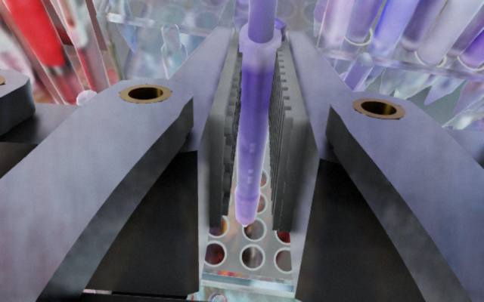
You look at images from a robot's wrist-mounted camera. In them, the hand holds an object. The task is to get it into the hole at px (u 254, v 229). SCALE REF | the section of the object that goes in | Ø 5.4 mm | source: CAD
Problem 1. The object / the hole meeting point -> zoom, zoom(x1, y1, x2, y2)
zoom(210, 170, 310, 270)
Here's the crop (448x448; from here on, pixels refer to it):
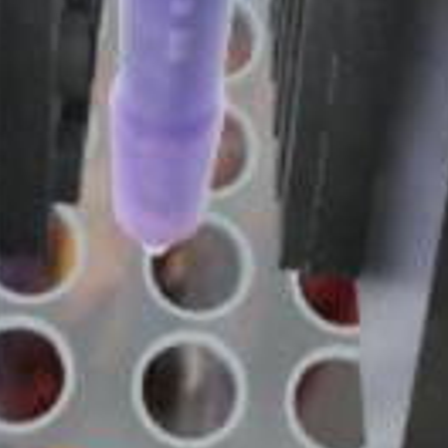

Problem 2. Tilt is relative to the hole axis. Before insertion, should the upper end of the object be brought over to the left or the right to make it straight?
right

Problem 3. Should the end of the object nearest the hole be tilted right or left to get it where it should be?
left

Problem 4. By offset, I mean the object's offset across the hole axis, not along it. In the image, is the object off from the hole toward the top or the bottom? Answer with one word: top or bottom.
top

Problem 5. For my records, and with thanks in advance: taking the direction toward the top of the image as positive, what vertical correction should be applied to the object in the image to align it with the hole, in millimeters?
-0.7 mm

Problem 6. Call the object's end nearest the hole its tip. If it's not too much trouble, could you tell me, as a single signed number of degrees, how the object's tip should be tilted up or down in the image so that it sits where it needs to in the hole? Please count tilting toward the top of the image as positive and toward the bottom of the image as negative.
+7.2°

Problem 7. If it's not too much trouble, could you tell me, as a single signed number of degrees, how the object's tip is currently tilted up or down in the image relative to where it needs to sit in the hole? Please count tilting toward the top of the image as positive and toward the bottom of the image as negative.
-7.2°
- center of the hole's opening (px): (197, 264)
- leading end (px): (155, 250)
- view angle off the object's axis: 19.2°
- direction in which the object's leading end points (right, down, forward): [-0.02, 0.51, 0.86]

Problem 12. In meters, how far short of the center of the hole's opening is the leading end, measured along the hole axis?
Unclear from nearly end-on: roughly 0.0000 to 0.0150 m. A side view would help.
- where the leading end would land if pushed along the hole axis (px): (152, 257)
